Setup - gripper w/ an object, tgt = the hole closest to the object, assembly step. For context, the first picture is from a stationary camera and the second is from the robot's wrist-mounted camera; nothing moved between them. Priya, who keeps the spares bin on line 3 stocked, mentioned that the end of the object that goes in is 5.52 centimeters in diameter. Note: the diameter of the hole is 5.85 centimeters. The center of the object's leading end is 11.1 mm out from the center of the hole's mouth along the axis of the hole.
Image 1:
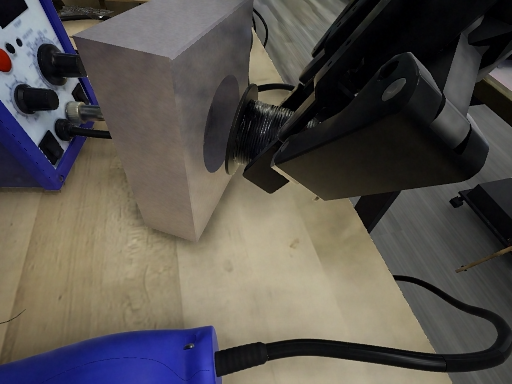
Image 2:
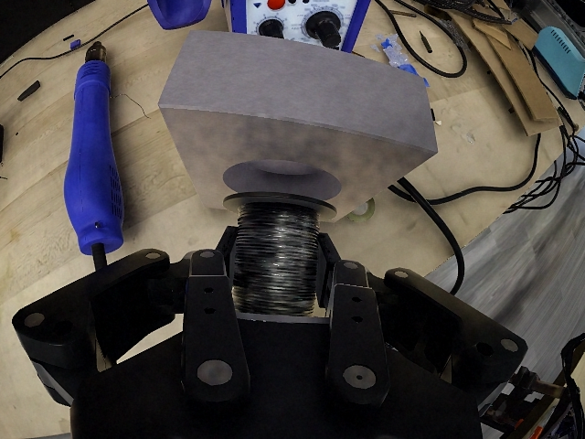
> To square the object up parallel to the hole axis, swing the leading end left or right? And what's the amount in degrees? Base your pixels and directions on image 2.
Right, 0.2°
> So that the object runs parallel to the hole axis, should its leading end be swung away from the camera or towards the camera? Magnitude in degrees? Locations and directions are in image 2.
Away, 3.3°
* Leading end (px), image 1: [241, 130]
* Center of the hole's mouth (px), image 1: [223, 126]
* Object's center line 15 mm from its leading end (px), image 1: [264, 138]
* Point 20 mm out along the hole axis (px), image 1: [255, 134]
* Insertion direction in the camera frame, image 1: [-0.95, -0.27, 0.13]
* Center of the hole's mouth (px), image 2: [281, 186]
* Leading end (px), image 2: [279, 207]
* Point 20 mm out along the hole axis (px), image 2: [277, 225]
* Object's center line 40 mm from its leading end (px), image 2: [272, 291]
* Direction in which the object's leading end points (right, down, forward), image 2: [0.08, -0.98, 0.18]
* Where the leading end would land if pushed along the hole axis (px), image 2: [282, 186]
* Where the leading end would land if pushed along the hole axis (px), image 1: [223, 126]
